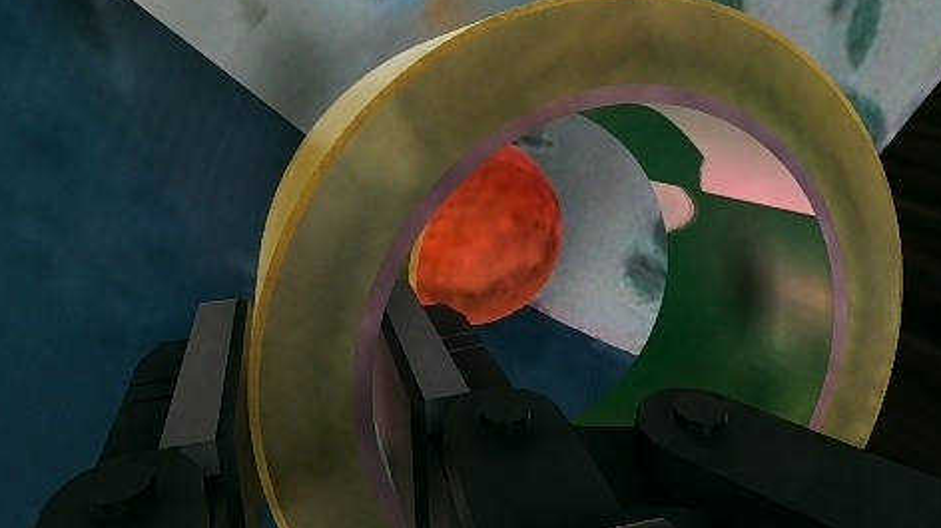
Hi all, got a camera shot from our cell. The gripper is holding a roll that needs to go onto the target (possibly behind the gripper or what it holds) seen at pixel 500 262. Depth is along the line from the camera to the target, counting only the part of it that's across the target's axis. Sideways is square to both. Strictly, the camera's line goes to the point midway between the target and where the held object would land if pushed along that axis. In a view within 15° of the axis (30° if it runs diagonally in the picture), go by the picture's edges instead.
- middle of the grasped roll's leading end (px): [516, 278]
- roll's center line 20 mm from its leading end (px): [554, 306]
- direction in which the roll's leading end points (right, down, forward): [-0.31, -0.17, 0.94]
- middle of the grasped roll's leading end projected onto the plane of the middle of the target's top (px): [500, 261]
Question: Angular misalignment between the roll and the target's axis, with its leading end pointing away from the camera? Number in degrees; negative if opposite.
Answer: 7.2
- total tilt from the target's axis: 8.6 deg
